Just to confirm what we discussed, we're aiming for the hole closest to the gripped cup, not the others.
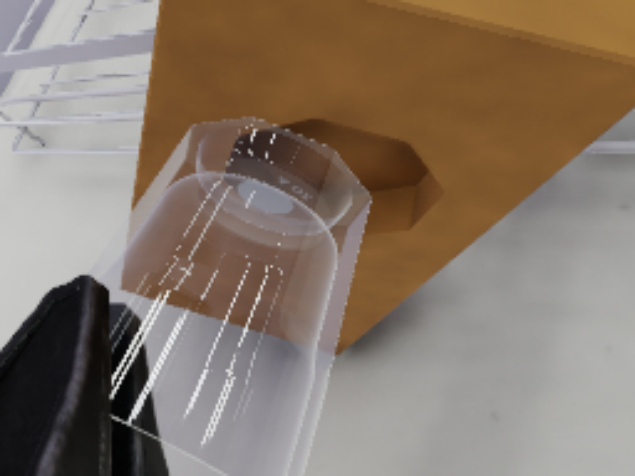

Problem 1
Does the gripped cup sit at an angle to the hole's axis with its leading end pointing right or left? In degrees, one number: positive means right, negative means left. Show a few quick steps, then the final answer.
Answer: Leading end at (272, 176)
50 mm back along its center line: (188, 359)
If it were straight, that would be at (223, 368)
The difference has a component of 36.9 px left
At about 4.63 px/mm, that's 36.9 / 4.63 = 8.0 mm
Its rear end leans asin(8.0 / 50) = 9° that way, so its leading end points right
Answer: +9
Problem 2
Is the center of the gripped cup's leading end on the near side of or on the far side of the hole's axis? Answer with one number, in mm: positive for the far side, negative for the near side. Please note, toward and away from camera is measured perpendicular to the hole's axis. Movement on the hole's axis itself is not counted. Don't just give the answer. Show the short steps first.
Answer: Leading end at (272, 176), hole at (326, 185)
Gap along the axis ≈ 5.5 mm
Pushed straight in, it lands at (277, 157)
Its miss has a component of 17.6 px to the near side
Scale that way ≈ 2.23 px/mm
Offset = 17.6 / 2.23 = 7.9 mm
Answer: -7.9
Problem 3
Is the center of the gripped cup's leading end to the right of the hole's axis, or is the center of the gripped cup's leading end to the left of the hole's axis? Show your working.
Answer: Leading end at (272, 176), hole at (326, 185)
Gap along the axis ≈ 5.5 mm
Pushed straight in, it lands at (277, 157)
Its miss has a component of 54.2 px left
Scale that way ≈ 4.18 px/mm
Offset = 54.2 / 4.18 = 13.0 mm
Answer: Left
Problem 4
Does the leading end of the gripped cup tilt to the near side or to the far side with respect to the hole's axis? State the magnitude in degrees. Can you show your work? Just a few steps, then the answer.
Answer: If it were straight, the gripped cup would be seen about 58° from end-on
It's seen about 62° from end-on
Its rear end leans 62 - 58 = 4° to the far side, so its leading end points to the near side
Answer: 4 deg to the near side
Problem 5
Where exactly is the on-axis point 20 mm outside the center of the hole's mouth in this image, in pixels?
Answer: (311, 254)
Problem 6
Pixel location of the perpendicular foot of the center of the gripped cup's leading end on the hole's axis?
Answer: (322, 203)
